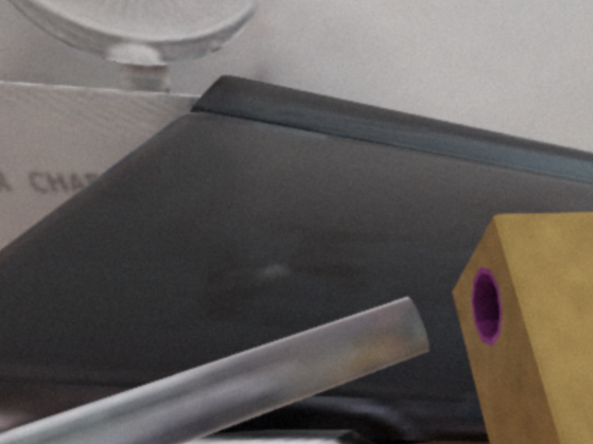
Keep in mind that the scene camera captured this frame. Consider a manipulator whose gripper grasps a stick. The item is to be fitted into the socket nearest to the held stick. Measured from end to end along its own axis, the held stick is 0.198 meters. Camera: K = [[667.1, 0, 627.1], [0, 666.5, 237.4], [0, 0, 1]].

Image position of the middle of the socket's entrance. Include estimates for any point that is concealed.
(486, 306)

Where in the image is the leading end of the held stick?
(418, 323)

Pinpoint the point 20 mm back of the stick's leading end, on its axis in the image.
(236, 388)

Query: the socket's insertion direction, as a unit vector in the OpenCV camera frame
[0.83, -0.04, 0.56]

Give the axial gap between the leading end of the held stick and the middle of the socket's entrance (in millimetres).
7

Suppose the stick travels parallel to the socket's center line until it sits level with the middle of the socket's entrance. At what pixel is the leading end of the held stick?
(471, 317)

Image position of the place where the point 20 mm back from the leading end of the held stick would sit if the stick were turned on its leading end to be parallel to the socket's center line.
(227, 344)

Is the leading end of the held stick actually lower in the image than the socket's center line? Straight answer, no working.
yes

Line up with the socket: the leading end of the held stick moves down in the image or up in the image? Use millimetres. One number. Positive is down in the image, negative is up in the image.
-1

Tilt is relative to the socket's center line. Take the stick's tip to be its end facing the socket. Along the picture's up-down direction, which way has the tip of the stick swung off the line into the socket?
Upward

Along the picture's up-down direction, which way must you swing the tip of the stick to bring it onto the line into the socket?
Downward

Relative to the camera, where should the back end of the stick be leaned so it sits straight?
Toward the camera

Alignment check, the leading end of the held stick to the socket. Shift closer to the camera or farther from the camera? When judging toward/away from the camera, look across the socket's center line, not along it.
closer

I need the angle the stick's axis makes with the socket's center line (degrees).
15
